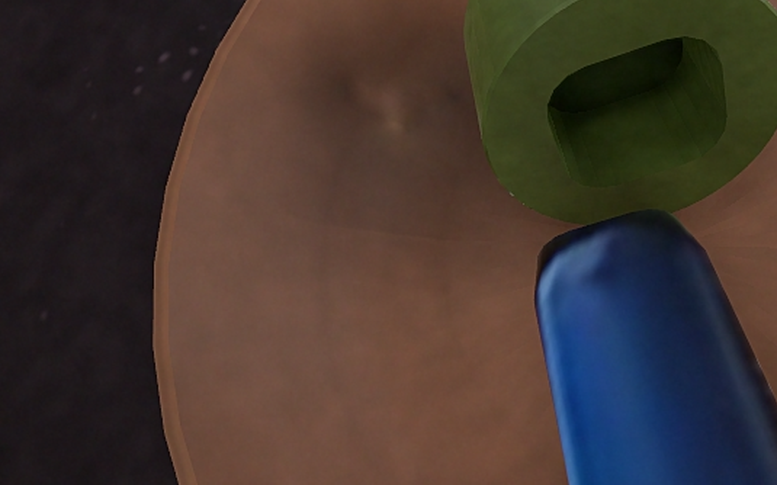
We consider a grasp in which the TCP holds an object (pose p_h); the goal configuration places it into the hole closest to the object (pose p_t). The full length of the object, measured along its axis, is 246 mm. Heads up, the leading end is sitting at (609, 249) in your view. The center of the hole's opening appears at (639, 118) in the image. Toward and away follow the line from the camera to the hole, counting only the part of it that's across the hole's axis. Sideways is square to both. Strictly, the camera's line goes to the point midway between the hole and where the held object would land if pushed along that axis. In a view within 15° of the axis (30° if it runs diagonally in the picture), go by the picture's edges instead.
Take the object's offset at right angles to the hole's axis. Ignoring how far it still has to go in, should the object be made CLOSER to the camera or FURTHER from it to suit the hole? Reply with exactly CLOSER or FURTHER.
CLOSER
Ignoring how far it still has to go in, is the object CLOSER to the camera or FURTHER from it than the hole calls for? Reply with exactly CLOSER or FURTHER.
FURTHER
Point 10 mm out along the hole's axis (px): (658, 159)
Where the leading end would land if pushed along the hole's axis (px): (577, 154)
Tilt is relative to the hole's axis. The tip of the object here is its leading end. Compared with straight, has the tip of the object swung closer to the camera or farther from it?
closer
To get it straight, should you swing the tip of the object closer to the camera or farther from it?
farther
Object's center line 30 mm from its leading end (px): (677, 460)
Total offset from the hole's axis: 11.7 mm
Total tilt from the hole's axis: 6°
